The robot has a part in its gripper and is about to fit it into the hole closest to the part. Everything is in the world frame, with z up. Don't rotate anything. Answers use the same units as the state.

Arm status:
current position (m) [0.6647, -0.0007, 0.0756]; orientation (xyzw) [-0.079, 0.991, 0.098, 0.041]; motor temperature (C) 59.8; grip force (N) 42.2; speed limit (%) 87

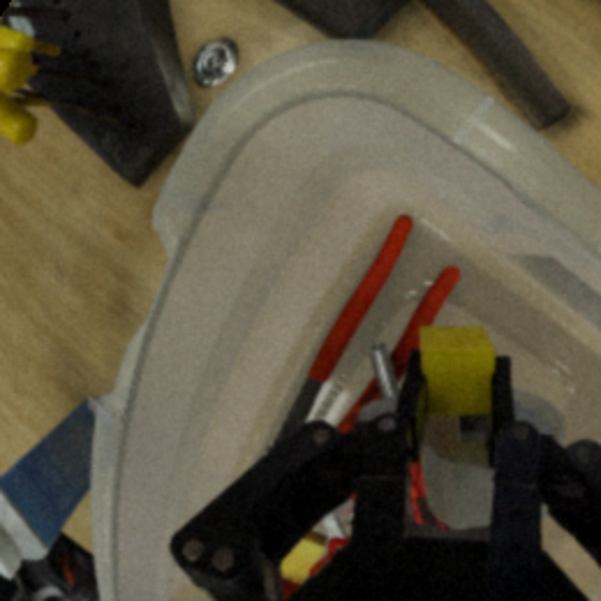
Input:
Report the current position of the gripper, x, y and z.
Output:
[0.6647, -0.0007, 0.0756]

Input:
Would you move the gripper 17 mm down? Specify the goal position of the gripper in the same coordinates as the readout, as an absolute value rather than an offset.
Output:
[0.6647, -0.0007, 0.0586]
